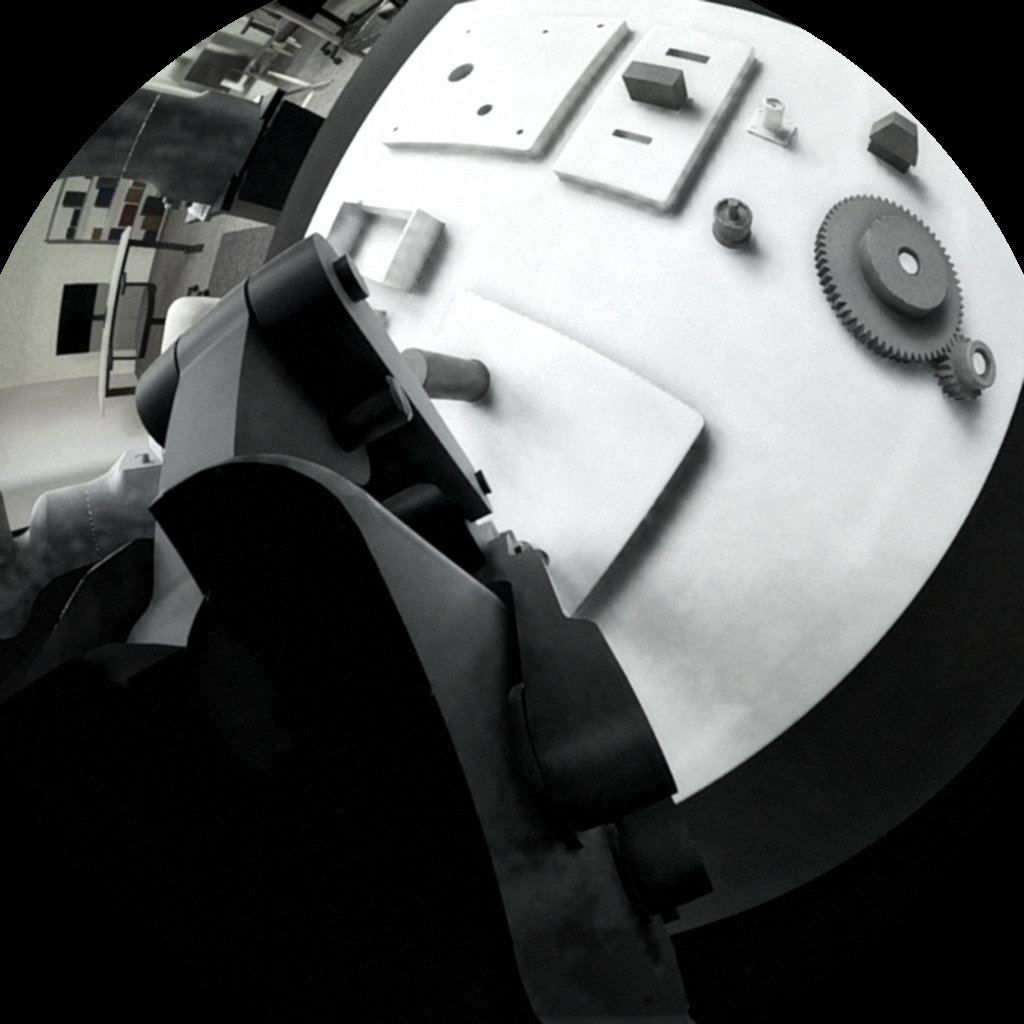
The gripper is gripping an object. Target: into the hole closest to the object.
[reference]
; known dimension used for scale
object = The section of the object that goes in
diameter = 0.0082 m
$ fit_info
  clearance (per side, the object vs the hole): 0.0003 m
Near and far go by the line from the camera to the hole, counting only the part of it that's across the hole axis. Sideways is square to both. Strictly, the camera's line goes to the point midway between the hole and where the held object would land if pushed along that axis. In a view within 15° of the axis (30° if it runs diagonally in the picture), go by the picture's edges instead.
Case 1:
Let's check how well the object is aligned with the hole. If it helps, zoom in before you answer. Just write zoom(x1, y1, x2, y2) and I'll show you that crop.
zoom(470, 490, 570, 590)
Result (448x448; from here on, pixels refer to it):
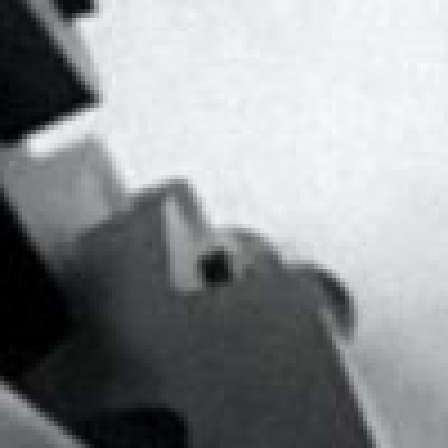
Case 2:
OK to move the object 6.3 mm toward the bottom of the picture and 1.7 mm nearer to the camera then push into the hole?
No. Tilt the object's rear end 9° toward the top of the picture and 5° further from the camera, pivoting on its leading end. Then make that move, and push it straight in.
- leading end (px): (239, 270)
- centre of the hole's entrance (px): (304, 315)
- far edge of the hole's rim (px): (266, 341)
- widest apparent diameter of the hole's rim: 107 px
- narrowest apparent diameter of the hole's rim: 92 px
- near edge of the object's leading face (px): (275, 242)
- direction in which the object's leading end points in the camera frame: [0.30, -0.27, 0.92]
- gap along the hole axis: 1.7 mm
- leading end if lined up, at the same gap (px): (296, 321)
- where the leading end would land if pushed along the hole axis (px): (247, 264)
